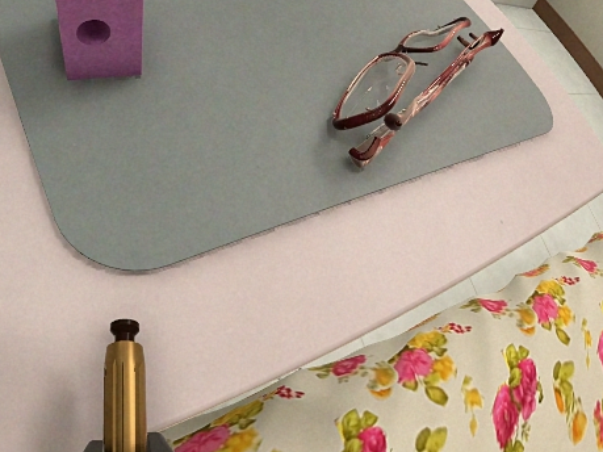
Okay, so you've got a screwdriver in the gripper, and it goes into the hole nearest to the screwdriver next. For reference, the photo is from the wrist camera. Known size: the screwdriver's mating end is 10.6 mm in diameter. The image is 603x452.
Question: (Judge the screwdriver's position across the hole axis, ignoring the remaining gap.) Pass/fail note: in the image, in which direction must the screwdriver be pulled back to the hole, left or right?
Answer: Left
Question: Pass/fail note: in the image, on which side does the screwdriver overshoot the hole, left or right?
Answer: Right
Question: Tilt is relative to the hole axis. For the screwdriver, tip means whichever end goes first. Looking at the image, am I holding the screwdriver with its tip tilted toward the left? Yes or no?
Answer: No
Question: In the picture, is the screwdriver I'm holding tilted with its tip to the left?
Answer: No
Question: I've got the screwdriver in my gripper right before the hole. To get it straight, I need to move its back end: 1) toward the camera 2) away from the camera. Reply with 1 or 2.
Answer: 2
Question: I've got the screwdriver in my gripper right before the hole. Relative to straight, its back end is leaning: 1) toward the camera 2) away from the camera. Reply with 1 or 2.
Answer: 1
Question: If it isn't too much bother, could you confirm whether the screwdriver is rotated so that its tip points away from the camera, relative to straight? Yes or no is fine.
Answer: Yes
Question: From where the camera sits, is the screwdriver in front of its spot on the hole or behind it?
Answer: behind
